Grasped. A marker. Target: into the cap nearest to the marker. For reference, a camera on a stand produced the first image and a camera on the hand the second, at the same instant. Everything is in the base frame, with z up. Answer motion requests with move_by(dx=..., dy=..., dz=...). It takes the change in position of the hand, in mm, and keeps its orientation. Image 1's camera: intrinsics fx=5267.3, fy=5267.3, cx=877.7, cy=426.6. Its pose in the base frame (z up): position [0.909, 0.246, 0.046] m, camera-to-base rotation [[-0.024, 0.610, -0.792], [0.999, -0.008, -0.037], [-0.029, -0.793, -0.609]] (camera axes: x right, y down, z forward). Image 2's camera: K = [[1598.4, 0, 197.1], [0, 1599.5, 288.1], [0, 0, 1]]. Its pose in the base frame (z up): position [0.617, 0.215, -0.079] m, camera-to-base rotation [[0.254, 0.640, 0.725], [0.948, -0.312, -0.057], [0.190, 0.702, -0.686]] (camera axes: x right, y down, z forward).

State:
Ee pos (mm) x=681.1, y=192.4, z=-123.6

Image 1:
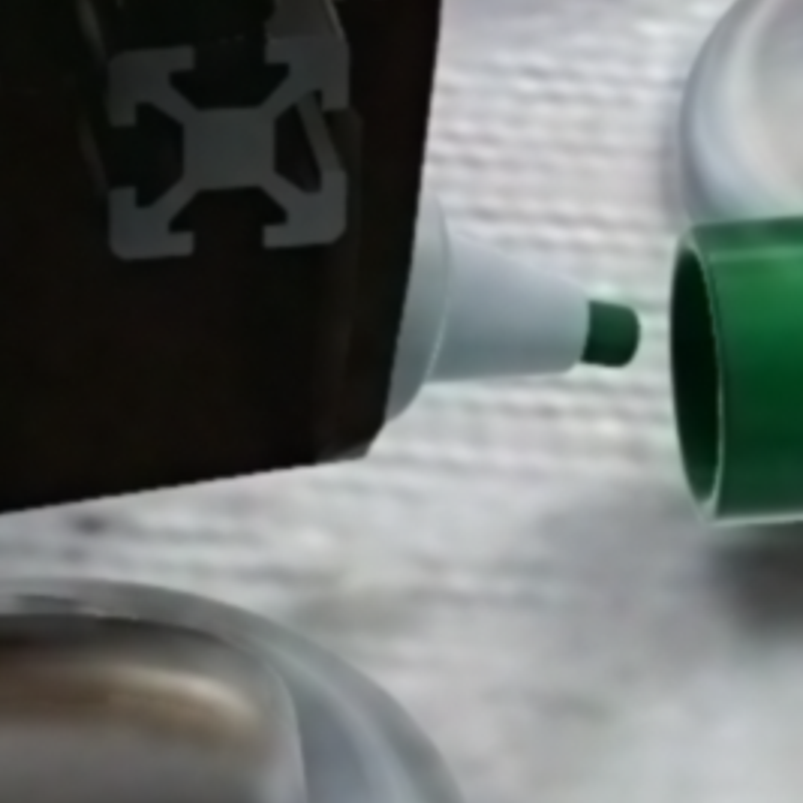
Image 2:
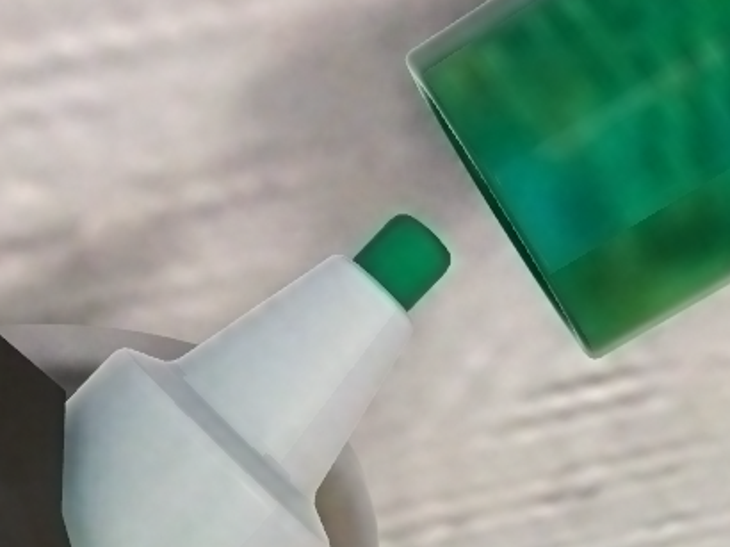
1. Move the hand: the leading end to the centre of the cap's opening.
move_by(dx=1.5, dy=3.5, dz=-1.5)
